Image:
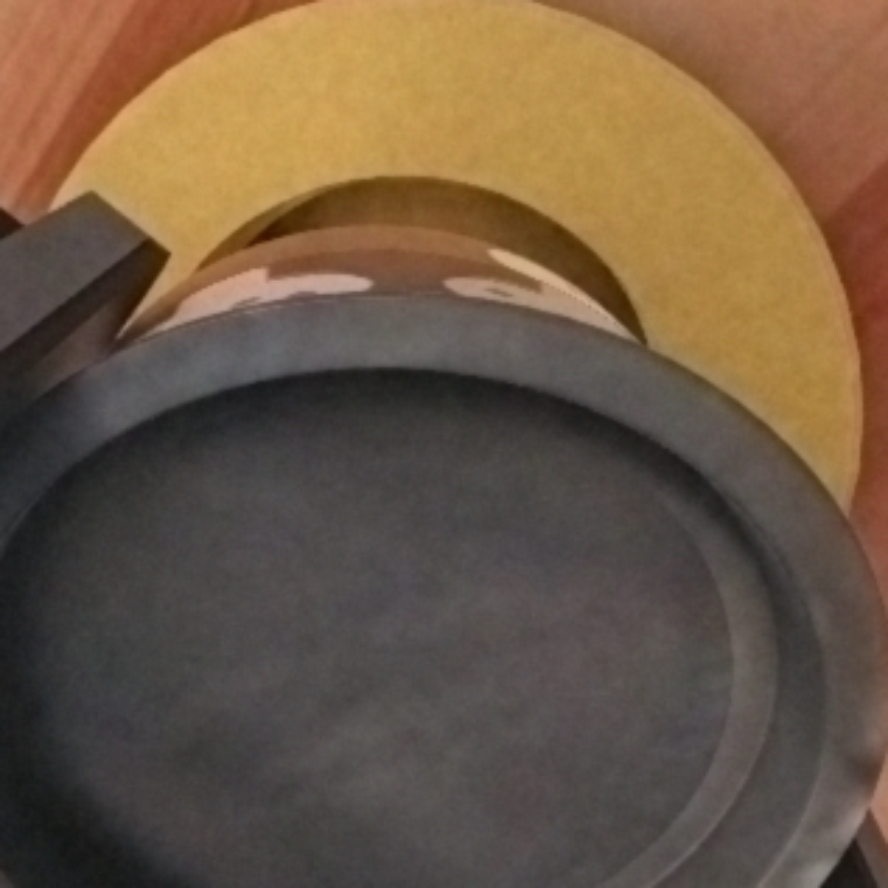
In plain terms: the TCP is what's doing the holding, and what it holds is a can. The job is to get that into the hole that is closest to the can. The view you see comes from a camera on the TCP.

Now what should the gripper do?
Tilt the can's rear end 12° left and 6° closer to the camera, pivoting on its leading end. Then push it straight in.
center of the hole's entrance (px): (392, 458)
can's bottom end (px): (368, 540)
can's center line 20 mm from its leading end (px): (371, 674)
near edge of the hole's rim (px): (498, 192)
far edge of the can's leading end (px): (273, 761)
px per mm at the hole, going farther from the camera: 7.8
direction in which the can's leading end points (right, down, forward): [0.05, -0.45, 0.89]
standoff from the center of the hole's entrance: 24.6 mm
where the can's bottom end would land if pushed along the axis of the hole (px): (397, 465)
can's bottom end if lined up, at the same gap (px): (362, 531)
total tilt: 13°
